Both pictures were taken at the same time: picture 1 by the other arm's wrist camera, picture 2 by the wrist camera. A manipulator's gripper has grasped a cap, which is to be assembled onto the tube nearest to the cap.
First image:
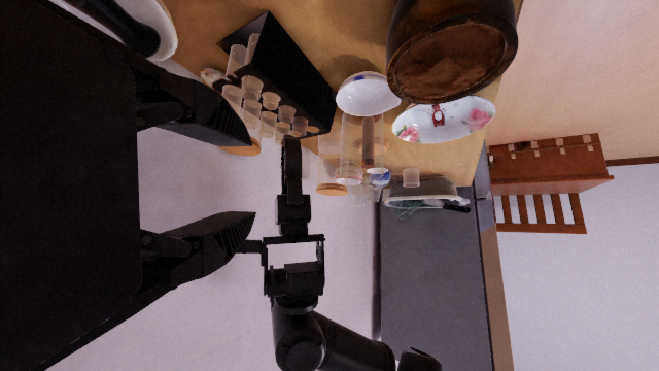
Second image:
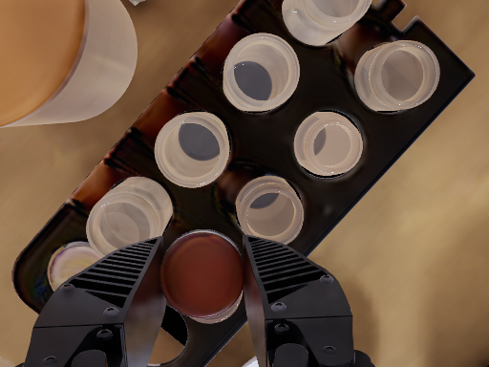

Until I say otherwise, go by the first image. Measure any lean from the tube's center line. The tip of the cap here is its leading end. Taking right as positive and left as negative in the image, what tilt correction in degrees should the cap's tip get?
-11°
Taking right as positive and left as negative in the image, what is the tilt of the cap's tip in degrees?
11°
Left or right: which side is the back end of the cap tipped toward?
Left
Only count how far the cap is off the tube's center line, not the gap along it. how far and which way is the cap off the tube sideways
14.2 mm left
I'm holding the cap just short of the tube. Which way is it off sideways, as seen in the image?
Left.
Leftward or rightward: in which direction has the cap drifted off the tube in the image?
Leftward
